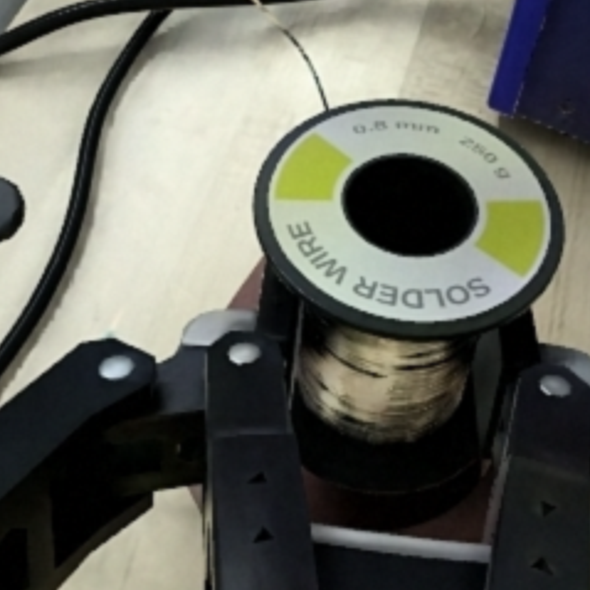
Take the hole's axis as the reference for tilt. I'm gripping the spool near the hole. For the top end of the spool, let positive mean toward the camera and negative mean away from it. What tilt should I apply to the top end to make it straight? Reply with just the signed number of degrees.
8
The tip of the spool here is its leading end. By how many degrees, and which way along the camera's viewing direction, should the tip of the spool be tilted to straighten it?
8° away from the camera
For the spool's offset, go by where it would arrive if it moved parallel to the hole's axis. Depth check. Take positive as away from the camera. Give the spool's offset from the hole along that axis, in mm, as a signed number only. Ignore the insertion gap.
+3.5
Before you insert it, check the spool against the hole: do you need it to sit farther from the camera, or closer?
Closer
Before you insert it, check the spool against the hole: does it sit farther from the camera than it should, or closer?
Farther
